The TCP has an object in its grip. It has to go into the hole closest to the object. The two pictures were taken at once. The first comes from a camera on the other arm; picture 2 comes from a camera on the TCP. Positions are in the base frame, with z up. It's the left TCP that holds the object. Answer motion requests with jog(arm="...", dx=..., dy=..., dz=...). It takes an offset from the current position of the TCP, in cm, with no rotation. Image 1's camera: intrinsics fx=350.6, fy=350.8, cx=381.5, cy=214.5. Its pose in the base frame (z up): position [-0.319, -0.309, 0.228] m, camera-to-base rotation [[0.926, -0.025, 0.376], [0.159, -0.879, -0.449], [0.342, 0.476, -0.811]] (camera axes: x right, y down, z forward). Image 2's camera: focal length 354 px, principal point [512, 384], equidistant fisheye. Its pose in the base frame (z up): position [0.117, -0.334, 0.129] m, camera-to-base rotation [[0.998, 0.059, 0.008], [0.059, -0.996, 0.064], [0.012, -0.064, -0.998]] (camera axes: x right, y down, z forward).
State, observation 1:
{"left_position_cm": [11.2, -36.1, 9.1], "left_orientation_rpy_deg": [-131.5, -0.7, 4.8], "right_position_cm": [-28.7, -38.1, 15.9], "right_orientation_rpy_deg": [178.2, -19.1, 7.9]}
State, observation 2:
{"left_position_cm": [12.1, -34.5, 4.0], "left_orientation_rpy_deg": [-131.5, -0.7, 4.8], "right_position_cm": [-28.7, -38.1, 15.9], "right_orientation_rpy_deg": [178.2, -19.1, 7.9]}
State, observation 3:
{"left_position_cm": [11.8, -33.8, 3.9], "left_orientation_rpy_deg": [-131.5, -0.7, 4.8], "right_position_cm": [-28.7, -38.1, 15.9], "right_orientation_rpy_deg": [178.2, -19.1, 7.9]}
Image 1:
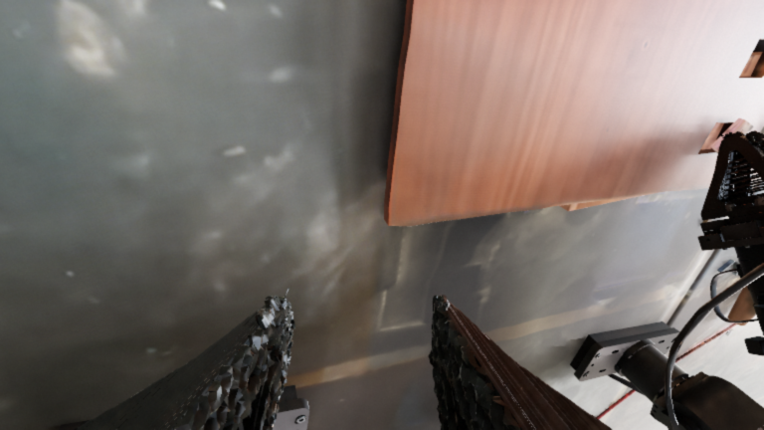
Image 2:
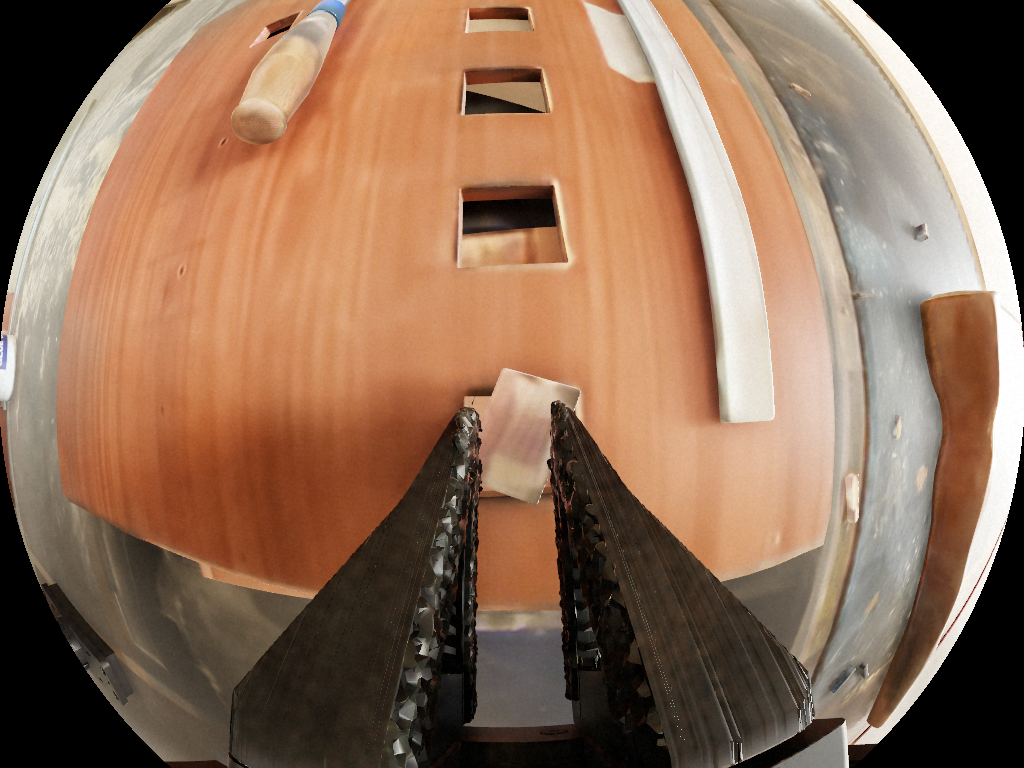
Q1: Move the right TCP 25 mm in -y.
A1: jog(arm="right", dx=0.0, dy=-2.5, dz=0.0)
